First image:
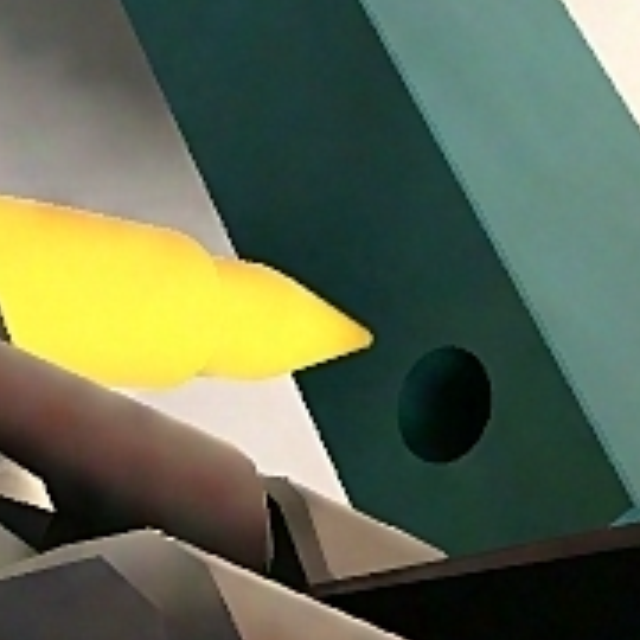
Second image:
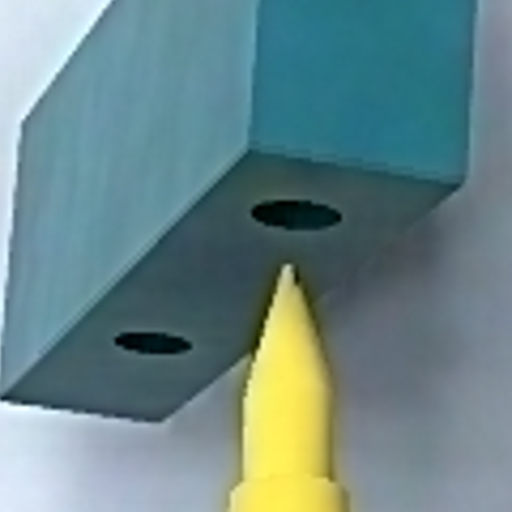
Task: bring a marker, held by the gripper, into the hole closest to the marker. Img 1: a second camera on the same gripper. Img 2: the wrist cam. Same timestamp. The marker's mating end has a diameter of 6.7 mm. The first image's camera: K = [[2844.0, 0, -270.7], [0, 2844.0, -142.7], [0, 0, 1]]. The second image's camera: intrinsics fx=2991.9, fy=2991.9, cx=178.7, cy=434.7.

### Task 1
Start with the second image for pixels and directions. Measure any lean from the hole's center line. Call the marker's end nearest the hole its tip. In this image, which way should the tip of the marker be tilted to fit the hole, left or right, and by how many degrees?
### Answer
Right, 3 degrees

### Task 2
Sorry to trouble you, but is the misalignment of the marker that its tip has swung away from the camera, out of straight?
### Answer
Yes

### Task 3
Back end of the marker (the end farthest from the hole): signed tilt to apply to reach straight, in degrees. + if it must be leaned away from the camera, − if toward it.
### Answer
10°

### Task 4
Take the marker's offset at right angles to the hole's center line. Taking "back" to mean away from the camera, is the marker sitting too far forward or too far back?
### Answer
too far back

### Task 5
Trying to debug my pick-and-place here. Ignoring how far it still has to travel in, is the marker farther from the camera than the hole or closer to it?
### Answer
Farther
